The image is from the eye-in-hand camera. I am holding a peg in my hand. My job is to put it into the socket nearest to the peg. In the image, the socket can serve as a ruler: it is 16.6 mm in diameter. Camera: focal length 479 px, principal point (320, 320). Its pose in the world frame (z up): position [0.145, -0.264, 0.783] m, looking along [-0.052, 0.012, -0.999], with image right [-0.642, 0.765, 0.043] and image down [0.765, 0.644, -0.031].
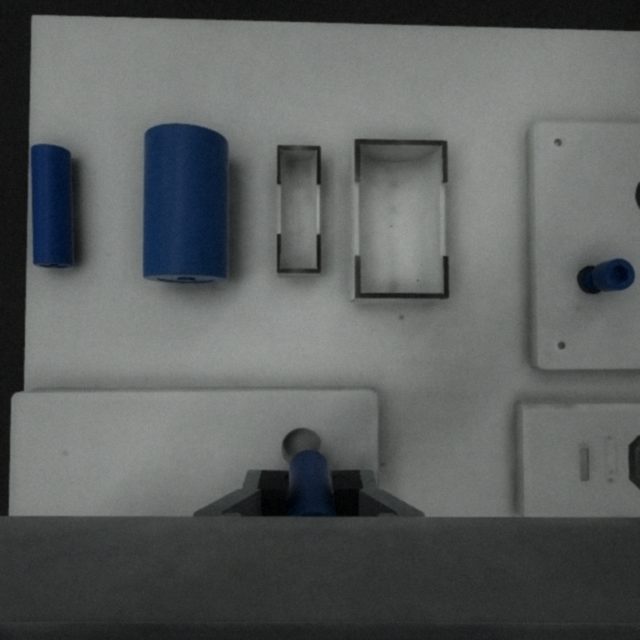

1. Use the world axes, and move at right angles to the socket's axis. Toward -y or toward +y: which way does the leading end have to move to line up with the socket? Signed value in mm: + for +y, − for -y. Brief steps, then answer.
Move to the right ≈ -2.8 mm, along [-0.64, 0.77, 0.00]
Move toward the bottom of the picture ≈ -7.6 mm, along [0.77, 0.64, 0.00]
y: -2.8 × 0.77 + -7.6 × 0.64 = -7.0 mm
Answer: -7.0

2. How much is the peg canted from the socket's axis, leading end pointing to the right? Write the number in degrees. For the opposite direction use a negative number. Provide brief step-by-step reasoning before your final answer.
Leading end at (308, 468)
30 mm back along its center line: (310, 505)
If it were straight, that would be at (310, 492)
The difference has a component of 0.0 px to the right
At about 2.87 px/mm, that's 0.0 / 2.87 = 0.0 mm
Its rear end leans asin(0.0 / 30) = 0° that way
Answer: 0

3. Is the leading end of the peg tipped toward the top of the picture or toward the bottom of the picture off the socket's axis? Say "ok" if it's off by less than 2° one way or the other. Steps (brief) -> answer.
Leading end at (308, 468)
30 mm back along its center line: (310, 505)
If it were straight, that would be at (310, 492)
The difference has a component of 13.3 px toward the bottom of the picture
At about 2.9 px/mm, that's 13.3 / 2.9 = 4.6 mm
Its rear end leans asin(4.6 / 30) = 9° that way, so its leading end points toward the top of the picture
Answer: Up

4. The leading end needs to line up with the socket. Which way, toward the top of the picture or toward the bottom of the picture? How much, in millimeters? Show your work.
Leading end at (308, 468), socket at (302, 448)
Gap along the axis ≈ 1.9 mm
Pushed straight in, it lands at (308, 466)
Its miss has a component of 18.5 px toward the bottom of the picture
Scale that way ≈ 2.43 px/mm
Offset = 18.5 / 2.43 = 7.6 mm
Answer: 7.6 mm up

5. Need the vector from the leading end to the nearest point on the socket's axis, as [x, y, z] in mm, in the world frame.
[-4.0, -7.0, 0.0]

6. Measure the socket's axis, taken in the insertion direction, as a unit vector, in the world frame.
[0.00, 0.00, -1.00]

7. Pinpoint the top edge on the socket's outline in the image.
(302, 427)

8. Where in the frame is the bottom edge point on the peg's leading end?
(308, 487)

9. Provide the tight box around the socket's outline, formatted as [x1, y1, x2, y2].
[282, 428, 322, 469]

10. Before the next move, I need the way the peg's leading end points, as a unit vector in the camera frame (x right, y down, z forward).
[-0.04, -0.12, 0.99]

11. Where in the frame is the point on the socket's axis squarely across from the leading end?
(302, 449)
